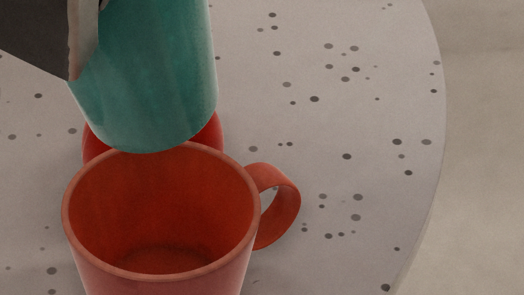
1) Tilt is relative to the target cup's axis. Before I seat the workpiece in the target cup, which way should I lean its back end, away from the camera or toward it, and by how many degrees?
Away from the camera, by 8 degrees.

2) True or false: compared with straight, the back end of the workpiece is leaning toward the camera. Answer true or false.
true

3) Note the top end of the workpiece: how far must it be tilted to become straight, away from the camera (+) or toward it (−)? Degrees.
8°

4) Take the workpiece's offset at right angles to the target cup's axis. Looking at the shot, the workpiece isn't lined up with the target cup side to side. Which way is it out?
Left

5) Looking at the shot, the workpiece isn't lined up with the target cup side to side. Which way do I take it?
Right

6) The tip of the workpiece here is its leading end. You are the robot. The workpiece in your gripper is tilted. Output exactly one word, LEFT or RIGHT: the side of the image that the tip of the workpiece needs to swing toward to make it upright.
LEFT

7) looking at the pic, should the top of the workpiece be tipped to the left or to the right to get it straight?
right

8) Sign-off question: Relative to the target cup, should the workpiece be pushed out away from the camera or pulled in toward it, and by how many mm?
In toward the camera, 2.4 mm

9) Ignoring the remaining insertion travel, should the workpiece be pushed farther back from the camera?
No.
